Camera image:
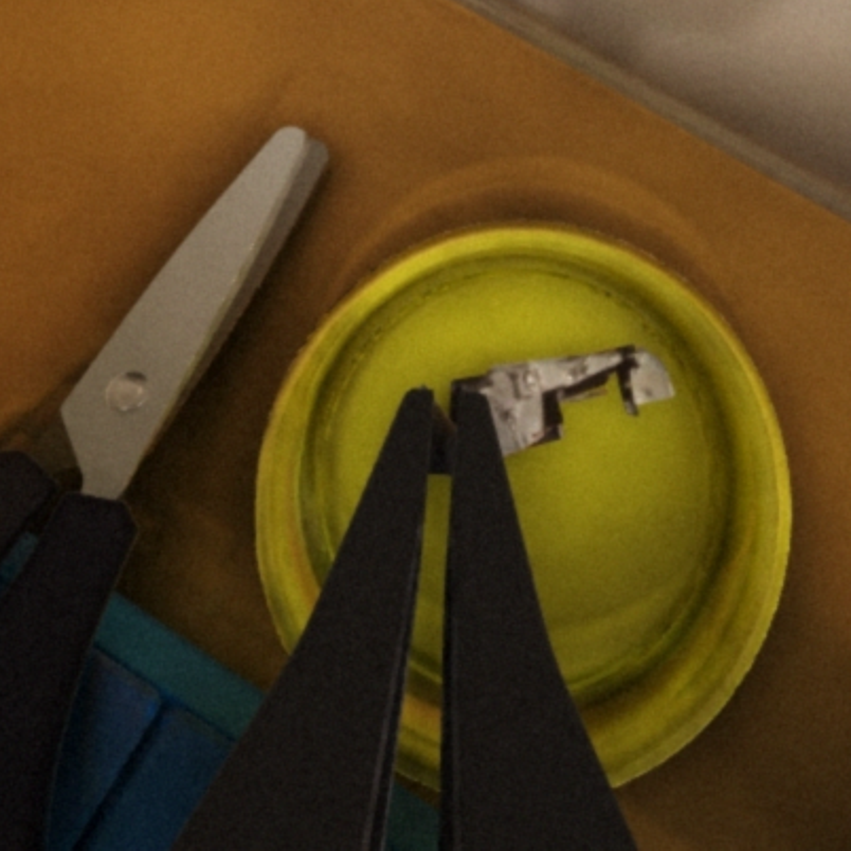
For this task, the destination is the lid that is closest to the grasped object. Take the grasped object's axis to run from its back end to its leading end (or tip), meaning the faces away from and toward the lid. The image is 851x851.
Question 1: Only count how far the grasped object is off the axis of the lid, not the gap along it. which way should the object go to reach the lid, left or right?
right
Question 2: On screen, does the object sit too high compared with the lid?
Yes
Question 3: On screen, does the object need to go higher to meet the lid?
No
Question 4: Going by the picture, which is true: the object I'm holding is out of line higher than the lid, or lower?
higher
